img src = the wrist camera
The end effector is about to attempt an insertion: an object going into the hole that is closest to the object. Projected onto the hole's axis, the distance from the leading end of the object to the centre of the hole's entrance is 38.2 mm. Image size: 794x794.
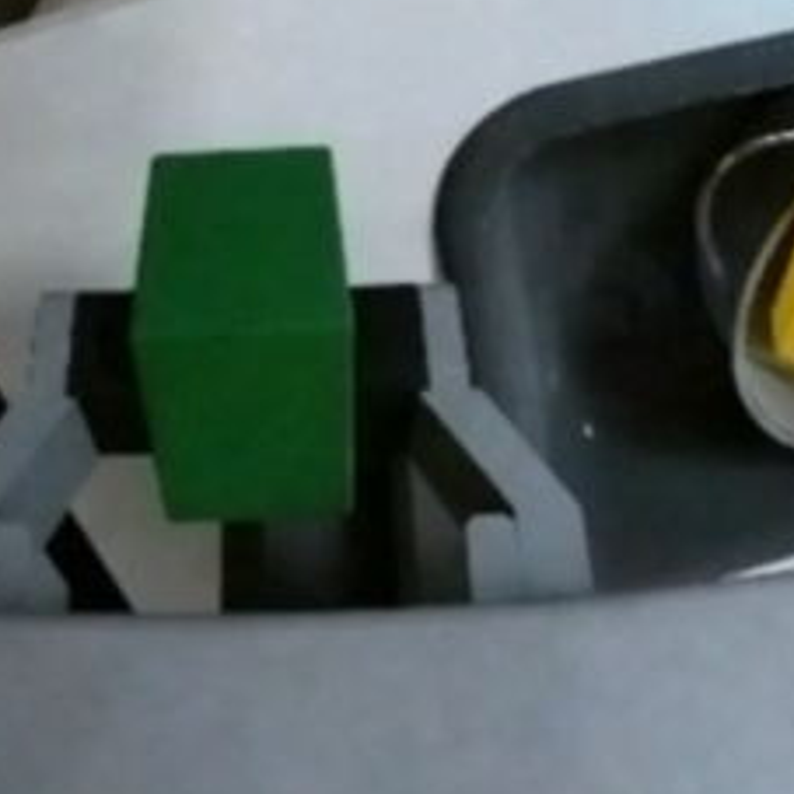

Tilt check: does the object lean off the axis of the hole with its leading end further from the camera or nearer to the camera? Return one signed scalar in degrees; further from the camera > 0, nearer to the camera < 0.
-13
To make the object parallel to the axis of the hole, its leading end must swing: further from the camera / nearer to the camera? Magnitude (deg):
further, 13°
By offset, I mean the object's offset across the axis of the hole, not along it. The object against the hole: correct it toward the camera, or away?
away
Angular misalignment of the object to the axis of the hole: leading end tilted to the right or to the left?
right
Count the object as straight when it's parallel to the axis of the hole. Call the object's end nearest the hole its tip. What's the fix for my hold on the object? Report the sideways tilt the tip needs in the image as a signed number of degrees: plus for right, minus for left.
-7°
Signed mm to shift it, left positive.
-16 mm
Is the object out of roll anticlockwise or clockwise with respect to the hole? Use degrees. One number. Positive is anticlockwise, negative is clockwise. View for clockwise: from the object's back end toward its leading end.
1
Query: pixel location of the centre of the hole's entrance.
[339, 511]
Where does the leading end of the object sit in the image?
[257, 422]
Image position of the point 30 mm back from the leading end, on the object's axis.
[243, 269]
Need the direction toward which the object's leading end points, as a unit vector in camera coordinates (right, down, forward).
[0.02, 0.78, 0.63]
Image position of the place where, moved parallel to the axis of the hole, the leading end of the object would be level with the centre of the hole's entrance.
[251, 518]
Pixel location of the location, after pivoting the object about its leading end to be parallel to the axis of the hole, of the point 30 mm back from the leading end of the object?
[264, 310]
